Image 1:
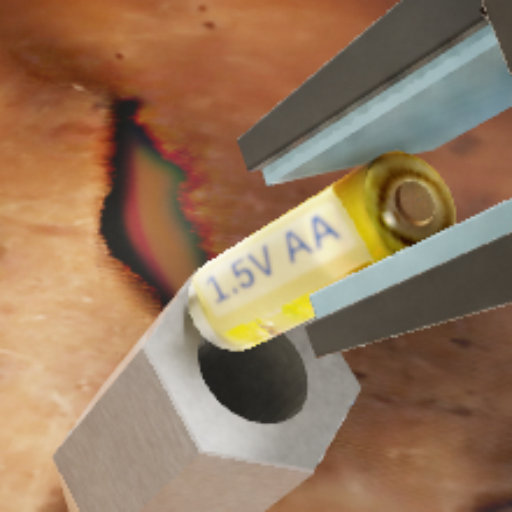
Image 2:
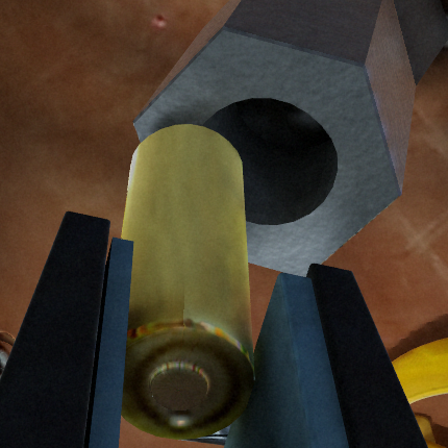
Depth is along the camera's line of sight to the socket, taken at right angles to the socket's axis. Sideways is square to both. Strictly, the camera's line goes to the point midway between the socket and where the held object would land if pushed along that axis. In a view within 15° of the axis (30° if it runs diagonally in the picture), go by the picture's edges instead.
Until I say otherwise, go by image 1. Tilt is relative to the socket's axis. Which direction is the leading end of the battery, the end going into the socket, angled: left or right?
left

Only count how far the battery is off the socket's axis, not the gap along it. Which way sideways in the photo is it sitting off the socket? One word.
left

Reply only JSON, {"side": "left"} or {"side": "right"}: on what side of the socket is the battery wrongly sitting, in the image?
{"side": "left"}

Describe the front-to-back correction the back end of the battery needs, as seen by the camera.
Leaning away from the camera

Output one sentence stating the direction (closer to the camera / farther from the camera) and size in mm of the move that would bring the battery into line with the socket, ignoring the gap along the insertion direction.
Move it 1.6 mm closer to the camera.

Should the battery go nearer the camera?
Yes
